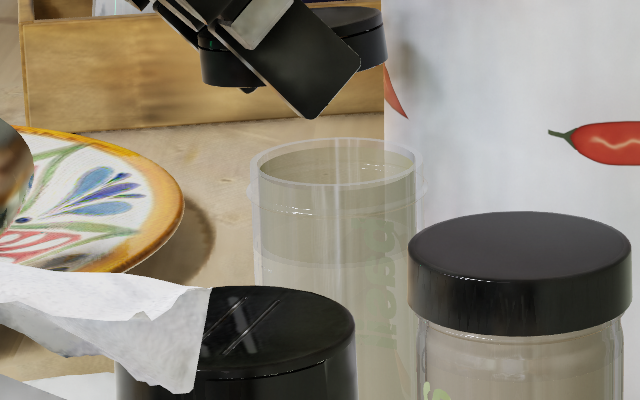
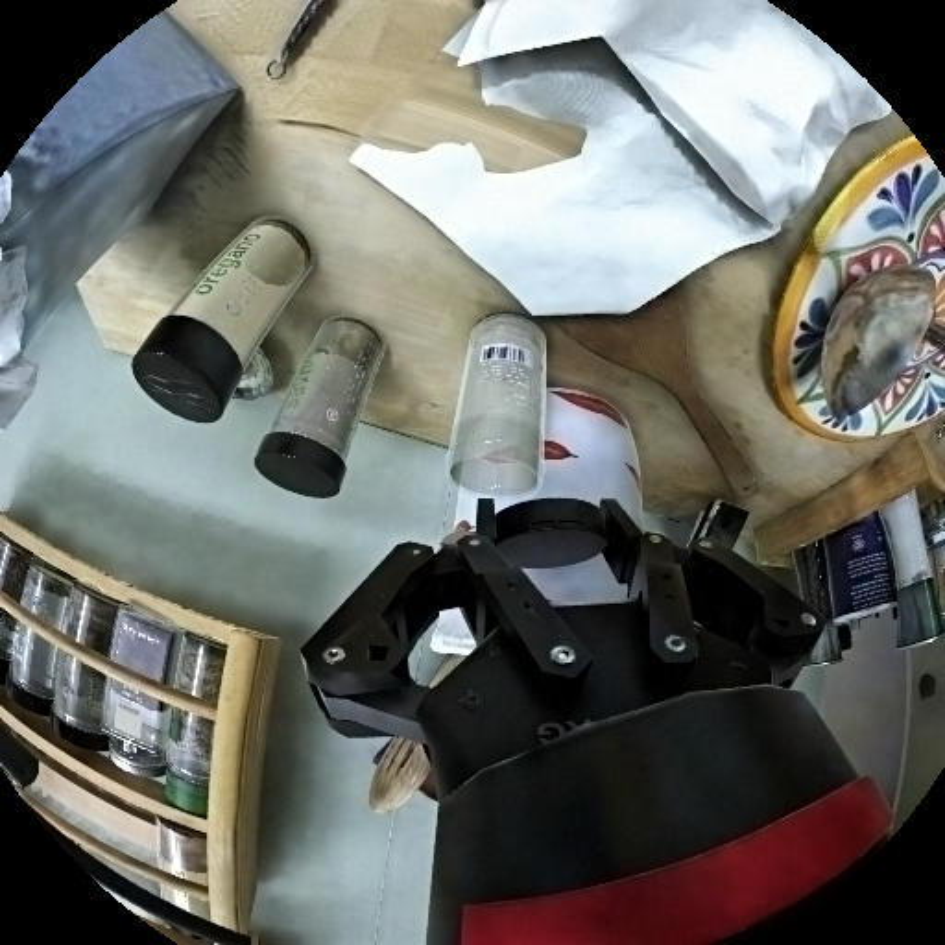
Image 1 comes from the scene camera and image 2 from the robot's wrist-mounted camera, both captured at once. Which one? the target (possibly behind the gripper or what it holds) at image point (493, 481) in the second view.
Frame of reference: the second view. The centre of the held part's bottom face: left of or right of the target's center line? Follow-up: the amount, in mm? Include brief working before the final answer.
Leading end at (546, 524), target at (493, 481)
Gap along the axis ≈ 19.6 mm
Pushed straight on, it lands at (548, 484)
Its miss has a component of 55.4 px right
Scale that way ≈ 2.16 px/mm
Offset = 55.4 / 2.16 = 25.6 mm
Answer: 25.6 mm right

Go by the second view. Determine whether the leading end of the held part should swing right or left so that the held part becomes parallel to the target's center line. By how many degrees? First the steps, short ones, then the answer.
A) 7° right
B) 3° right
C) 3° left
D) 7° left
Leading end at (546, 524)
10 mm back along its center line: (548, 545)
If it were straight, that would be at (545, 545)
The difference has a component of 2.7 px right
At about 2.31 px/mm, that's 2.7 / 2.31 = 1.2 mm
Its rear end leans asin(1.2 / 10) = 7° that way, so its leading end points left
Answer: A

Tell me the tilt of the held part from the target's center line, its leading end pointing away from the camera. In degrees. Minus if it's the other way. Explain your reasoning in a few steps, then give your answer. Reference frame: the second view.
If it were straight, the held part would be seen about 69° from end-on
It's seen about 67° from end-on
Its rear end leans 69 - 67 = 2° toward the camera, so its leading end points away from the camera
Answer: 2
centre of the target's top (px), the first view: (336, 160)
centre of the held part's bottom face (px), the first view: (295, 69)
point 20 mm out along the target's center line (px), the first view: (333, 87)
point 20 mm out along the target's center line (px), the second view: (488, 520)
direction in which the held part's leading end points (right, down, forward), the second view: [0.01, -0.85, 0.52]
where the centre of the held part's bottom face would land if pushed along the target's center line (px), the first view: (297, 138)
